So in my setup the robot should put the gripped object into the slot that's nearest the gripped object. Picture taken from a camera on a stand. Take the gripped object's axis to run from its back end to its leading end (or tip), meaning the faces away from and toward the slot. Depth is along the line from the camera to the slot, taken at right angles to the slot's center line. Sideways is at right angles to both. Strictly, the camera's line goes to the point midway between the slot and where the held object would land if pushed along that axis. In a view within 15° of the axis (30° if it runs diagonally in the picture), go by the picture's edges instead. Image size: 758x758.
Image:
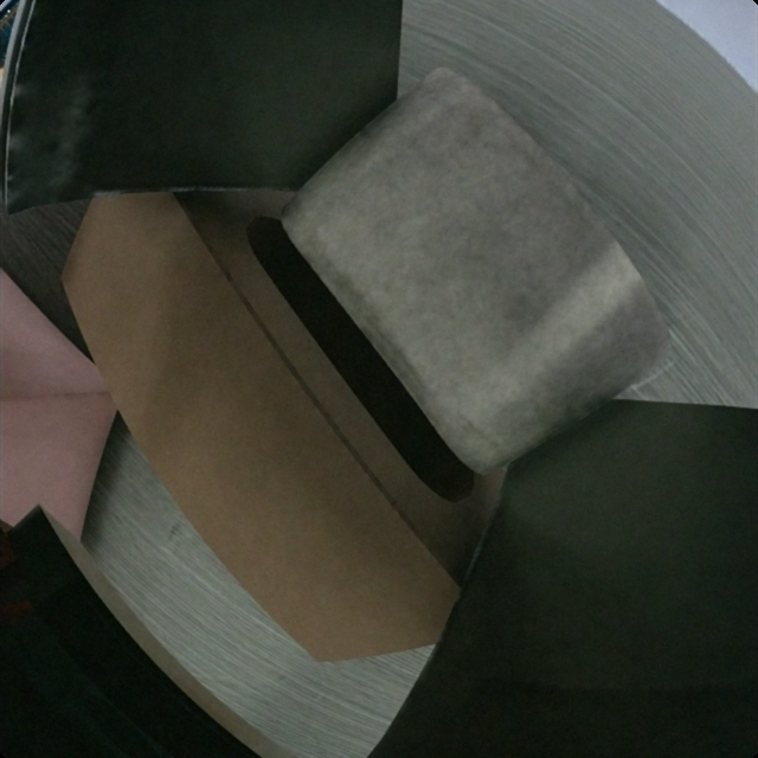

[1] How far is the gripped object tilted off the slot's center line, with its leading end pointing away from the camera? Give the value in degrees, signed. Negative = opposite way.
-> +0.4
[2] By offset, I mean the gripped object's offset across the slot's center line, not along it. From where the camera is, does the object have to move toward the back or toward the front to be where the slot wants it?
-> front
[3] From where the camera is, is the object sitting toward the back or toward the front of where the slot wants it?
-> back
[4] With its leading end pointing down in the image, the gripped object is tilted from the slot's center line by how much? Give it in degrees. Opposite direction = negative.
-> +0.2
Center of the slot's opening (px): (369, 346)
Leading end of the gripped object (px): (392, 330)
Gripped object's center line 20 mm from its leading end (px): (469, 270)
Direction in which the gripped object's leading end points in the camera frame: [-0.73, 0.55, 0.41]
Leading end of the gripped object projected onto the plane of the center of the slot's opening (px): (374, 345)
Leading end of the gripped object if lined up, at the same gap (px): (387, 331)
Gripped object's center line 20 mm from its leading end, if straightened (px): (469, 271)
